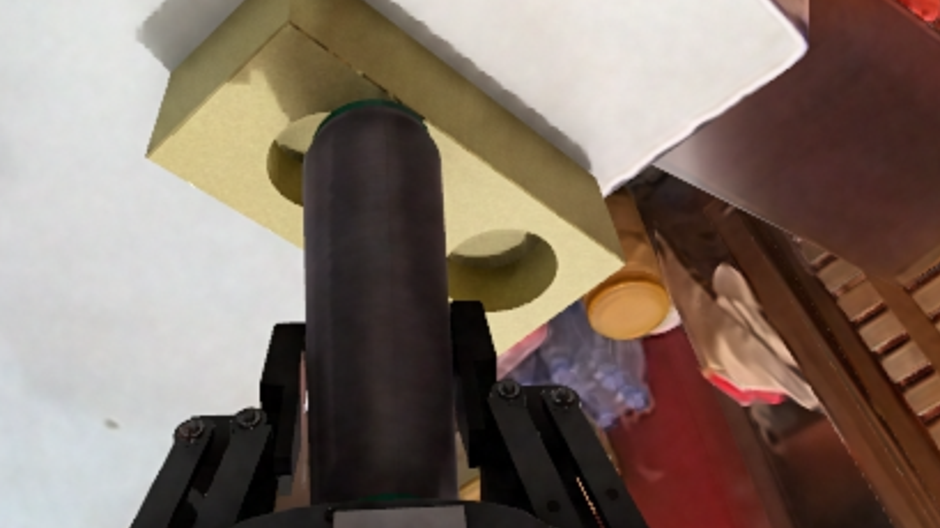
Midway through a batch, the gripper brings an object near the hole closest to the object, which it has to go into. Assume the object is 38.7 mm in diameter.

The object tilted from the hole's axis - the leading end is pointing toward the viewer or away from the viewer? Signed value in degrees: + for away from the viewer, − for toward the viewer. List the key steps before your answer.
If it were straight, the object would be seen about 42° from end-on
It's seen about 41° from end-on
Its rear end leans 42 - 41 = 1° toward the viewer, so its leading end points away from the viewer
Final answer: 1

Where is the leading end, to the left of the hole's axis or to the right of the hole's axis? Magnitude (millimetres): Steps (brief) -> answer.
Leading end at (371, 147), hole at (333, 163)
Gap along the axis ≈ 6.6 mm
Pushed straight in, it lands at (371, 131)
Its miss has a component of 38.3 px to the right
Scale that way ≈ 3.36 px/mm
Offset = 38.3 / 3.36 = 11.4 mm
Final answer: 11.4 mm right

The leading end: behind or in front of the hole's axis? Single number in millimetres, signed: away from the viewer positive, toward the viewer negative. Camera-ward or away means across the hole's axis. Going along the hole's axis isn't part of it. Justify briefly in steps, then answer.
Leading end at (371, 147), hole at (333, 163)
Gap along the axis ≈ 6.6 mm
Pushed straight in, it lands at (371, 131)
Its miss has a component of 30.8 px toward the viewer
Scale that way ≈ 2.57 px/mm
Offset = 30.8 / 2.57 = 12.0 mm
Final answer: -12.0

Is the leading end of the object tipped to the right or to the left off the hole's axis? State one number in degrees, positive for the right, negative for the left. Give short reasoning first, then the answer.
Leading end at (371, 147)
50 mm back along its center line: (377, 291)
If it were straight, that would be at (377, 294)
The difference has a component of 0.2 px to the left
At about 4.26 px/mm, that's 0.2 / 4.26 = 0.0 mm
Its rear end leans asin(0.0 / 50) = 0° that way
Final answer: 0

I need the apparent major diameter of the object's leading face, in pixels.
120

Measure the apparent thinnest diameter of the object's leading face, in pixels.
93

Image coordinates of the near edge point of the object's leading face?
(372, 98)

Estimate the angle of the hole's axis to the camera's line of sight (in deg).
43
